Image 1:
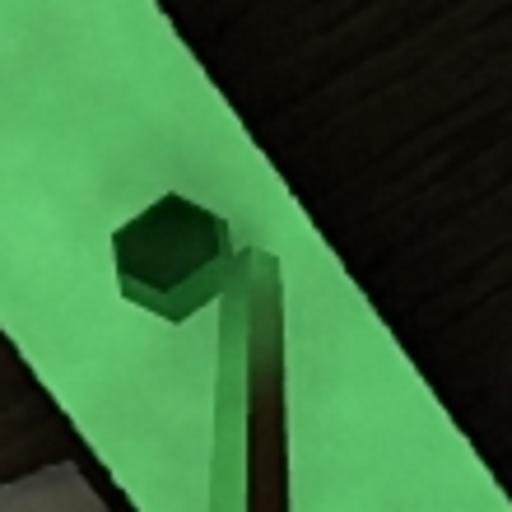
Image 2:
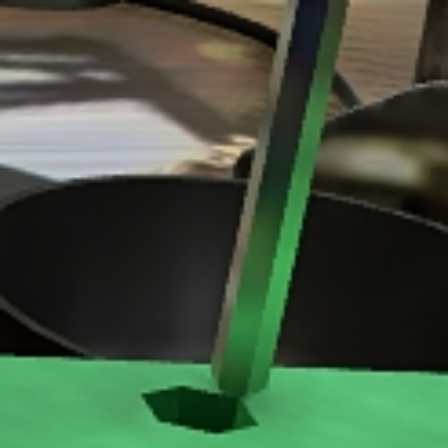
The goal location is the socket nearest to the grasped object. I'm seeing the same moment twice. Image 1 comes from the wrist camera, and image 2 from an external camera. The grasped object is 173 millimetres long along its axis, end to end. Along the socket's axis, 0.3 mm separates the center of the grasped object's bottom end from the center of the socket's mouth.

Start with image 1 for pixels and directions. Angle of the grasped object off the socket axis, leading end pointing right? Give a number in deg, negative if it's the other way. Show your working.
Leading end at [252, 274]
50 mm back along its center line: [286, 445]
If it were straight, that would be at [345, 425]
The difference has a component of 58.4 px left
At about 18.61 px/mm, that's 58.4 / 18.61 = 3.1 mm
Its tail end leans asin(3.1 / 50) = 4° that way, so its leading end points right
Final answer: 4
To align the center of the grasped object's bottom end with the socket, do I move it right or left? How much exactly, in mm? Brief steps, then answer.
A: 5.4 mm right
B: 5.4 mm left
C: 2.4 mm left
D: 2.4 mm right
Leading end at [252, 274], socket at [174, 258]
Gap along the axis ≈ 0.3 mm
Pushed straight in, it lands at [251, 273]
Its miss has a component of 77.5 px right
Scale that way ≈ 14.28 px/mm
Offset = 77.5 / 14.28 = 5.4 mm
Final answer: B
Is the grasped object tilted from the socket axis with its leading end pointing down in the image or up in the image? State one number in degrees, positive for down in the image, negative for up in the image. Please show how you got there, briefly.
Leading end at [252, 274]
50 mm back along its center line: [286, 445]
If it were straight, that would be at [345, 425]
The difference has a component of 19.2 px down in the image
At about 18.32 px/mm, that's 19.2 / 18.32 = 1.0 mm
Its tail end leans asin(1.0 / 50) = 1° that way, so its leading end points up in the image
Final answer: -1
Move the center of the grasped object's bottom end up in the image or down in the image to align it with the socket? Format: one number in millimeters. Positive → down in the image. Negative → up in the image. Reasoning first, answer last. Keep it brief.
Leading end at [252, 274], socket at [174, 258]
Gap along the axis ≈ 0.3 mm
Pushed straight in, it lands at [251, 273]
Its miss has a component of 16.6 px down in the image
Scale that way ≈ 14.14 px/mm
Offset = 16.6 / 14.14 = 1.2 mm
Final answer: -1.2
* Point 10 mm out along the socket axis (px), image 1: [185, 281]
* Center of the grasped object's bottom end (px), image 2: [236, 388]
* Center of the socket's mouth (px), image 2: [199, 409]
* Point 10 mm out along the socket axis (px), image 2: [221, 287]
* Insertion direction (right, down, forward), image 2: [-0.19, 0.94, 0.27]
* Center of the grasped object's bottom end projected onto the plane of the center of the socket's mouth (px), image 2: [236, 391]
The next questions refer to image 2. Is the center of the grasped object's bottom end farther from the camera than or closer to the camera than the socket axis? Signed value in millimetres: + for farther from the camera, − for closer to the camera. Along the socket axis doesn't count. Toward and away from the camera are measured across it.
5.0
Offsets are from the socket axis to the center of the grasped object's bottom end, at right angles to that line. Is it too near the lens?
No
